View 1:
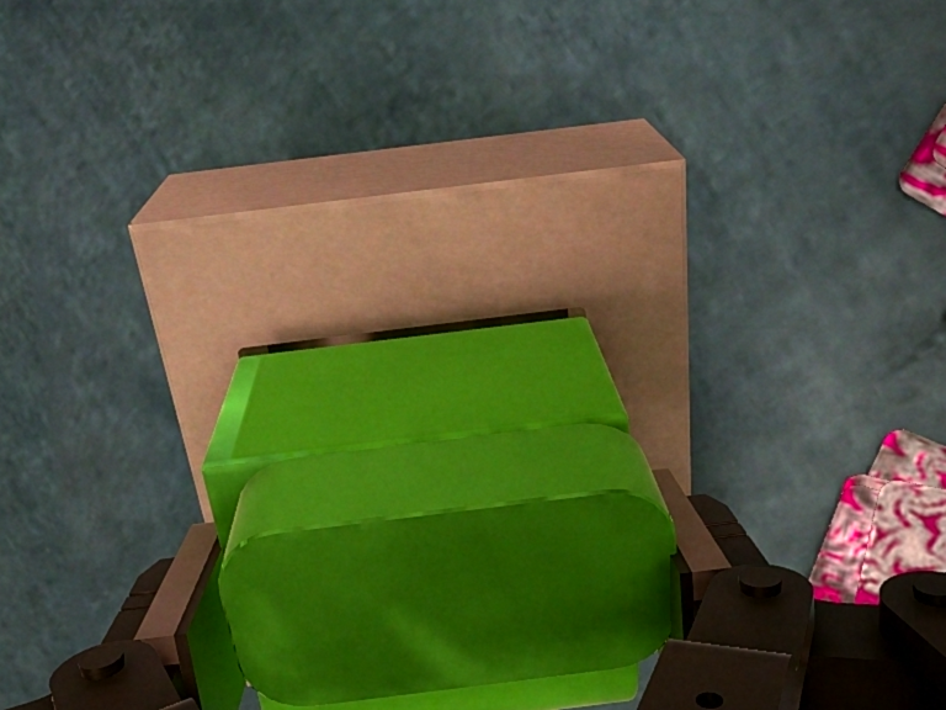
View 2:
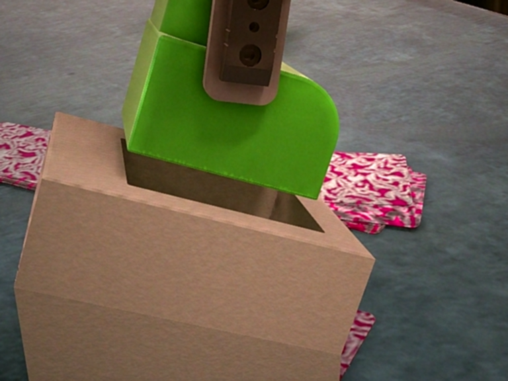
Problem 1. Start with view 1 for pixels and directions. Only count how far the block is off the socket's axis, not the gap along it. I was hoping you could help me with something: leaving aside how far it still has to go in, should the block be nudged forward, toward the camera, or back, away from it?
back
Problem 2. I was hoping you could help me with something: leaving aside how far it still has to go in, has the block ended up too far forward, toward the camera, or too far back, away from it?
forward
